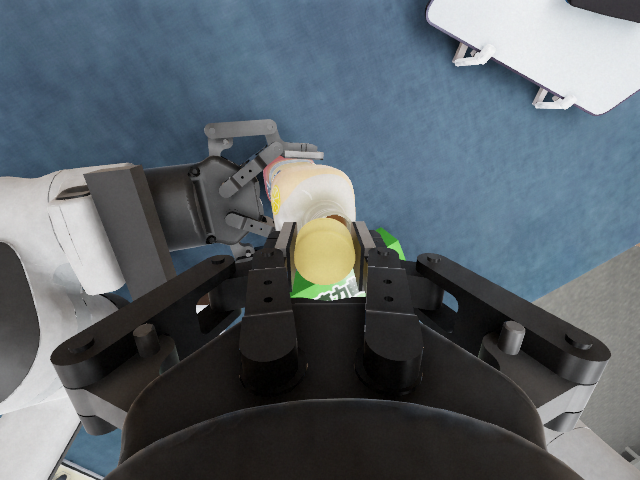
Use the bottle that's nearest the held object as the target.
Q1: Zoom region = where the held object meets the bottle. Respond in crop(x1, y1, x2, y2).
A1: crop(280, 170, 410, 300)
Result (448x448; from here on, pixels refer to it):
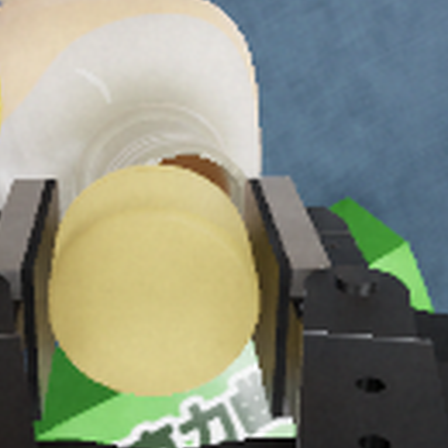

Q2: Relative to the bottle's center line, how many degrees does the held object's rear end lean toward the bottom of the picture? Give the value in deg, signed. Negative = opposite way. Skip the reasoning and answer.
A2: 2.0

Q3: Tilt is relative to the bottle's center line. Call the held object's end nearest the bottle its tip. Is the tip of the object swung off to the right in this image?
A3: Yes.

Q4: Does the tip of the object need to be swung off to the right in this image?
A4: No.

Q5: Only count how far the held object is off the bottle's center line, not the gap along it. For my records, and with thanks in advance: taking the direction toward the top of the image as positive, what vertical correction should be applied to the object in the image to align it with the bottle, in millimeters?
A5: +2 mm

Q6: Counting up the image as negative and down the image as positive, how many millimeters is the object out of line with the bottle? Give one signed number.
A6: +2 mm
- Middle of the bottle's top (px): (183, 221)
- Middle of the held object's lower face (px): (151, 255)
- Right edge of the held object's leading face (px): (249, 255)
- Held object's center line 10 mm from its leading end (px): (152, 282)
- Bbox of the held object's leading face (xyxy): [55, 163, 248, 339]
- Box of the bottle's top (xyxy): [107, 146, 256, 291]
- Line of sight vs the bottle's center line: 25.4 degrees
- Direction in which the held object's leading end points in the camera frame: [0.00, -0.40, 0.92]
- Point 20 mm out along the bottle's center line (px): (218, 266)
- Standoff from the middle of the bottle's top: 8 mm
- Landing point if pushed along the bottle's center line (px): (139, 236)
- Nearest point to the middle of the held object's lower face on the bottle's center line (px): (197, 239)
